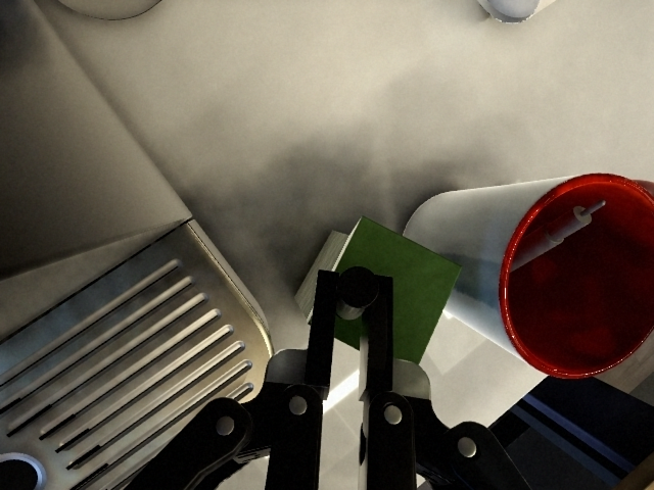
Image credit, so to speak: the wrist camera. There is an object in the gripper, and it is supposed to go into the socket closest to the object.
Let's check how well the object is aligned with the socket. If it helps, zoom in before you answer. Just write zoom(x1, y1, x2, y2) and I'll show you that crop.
zoom(280, 240, 390, 350)
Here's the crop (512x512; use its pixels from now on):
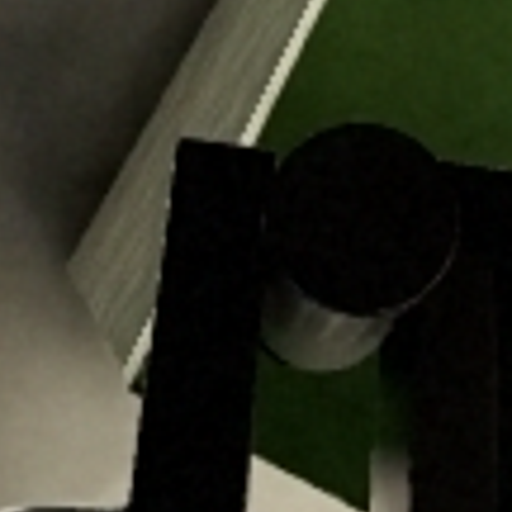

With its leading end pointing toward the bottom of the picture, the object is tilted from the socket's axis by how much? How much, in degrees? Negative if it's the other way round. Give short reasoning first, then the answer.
Leading end at (320, 297)
30 mm back along its center line: (348, 245)
If it were straight, that would be at (370, 296)
The difference has a component of 51.3 px toward the top of the picture
At about 14.34 px/mm, that's 51.3 / 14.34 = 3.6 mm
Its rear end leans asin(3.6 / 30) = 7° that way, so its leading end points toward the bottom of the picture
Final answer: 7

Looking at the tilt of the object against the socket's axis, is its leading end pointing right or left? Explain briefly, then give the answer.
Leading end at (320, 297)
30 mm back along its center line: (348, 245)
If it were straight, that would be at (370, 296)
The difference has a component of 21.2 px left
At about 14.12 px/mm, that's 21.2 / 14.12 = 1.5 mm
Its rear end leans asin(1.5 / 30) = 3° that way, so its leading end points right
Final answer: right

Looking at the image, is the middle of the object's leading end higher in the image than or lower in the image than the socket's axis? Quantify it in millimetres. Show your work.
Leading end at (320, 297), socket at (317, 294)
Gap along the axis ≈ 1.6 mm
Pushed straight in, it lands at (318, 297)
Its miss has a component of 3.7 px toward the bottom of the picture
Scale that way ≈ 11.53 px/mm
Offset = 3.7 / 11.53 = 0.3 mm
Final answer: lower, 0.3 mm
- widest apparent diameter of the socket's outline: 158 px
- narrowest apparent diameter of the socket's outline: 154 px
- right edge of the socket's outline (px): (395, 294)
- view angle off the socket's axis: 7 degrees
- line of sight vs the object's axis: 8 degrees
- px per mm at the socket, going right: 11.3
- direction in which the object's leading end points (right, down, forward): [-0.01, 0.27, 0.96]
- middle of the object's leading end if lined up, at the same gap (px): (320, 294)
